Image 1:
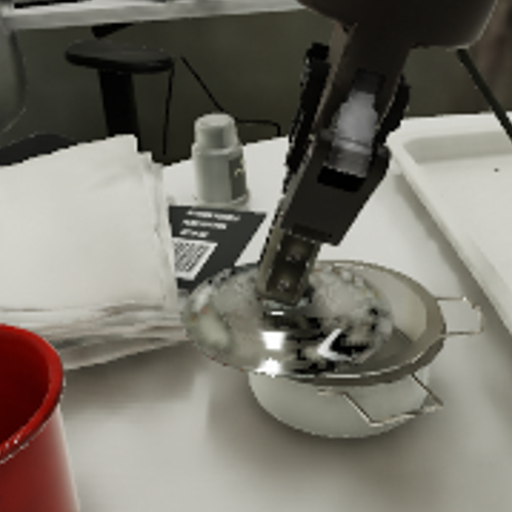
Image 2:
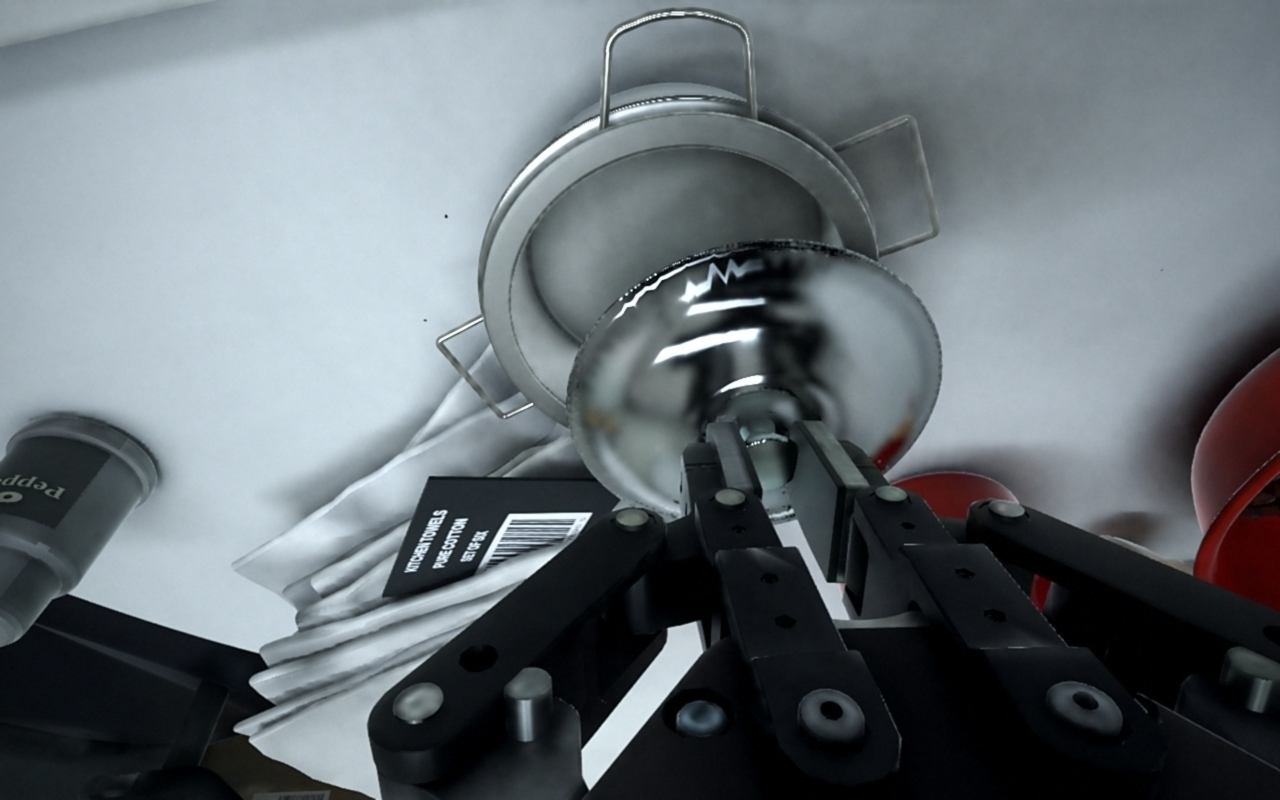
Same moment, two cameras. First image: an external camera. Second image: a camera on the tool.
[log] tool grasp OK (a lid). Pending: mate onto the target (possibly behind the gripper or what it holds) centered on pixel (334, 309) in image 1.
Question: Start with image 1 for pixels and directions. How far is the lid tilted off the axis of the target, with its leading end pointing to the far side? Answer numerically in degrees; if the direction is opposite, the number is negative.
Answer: 0
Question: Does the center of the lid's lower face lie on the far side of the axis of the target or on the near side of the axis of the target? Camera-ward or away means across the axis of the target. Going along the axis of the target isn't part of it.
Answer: Near side
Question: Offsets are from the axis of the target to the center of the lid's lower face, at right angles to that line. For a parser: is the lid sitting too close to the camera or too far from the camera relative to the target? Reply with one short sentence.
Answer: It is too close to the camera.
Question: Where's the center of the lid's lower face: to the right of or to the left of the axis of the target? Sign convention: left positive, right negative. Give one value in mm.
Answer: 23.0
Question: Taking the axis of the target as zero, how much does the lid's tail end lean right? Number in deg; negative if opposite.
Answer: 1
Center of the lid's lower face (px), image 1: (285,311)
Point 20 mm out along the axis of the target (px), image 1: (333,274)
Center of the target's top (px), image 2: (681,314)
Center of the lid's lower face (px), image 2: (752,407)
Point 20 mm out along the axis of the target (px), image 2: (688,363)
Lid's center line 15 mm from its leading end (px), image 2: (761,447)
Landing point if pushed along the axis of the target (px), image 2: (745,381)
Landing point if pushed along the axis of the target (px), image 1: (286,330)
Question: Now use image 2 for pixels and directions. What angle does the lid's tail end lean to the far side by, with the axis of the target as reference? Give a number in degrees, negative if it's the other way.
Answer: -1
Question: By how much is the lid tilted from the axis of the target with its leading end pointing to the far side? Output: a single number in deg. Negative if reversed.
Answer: 1
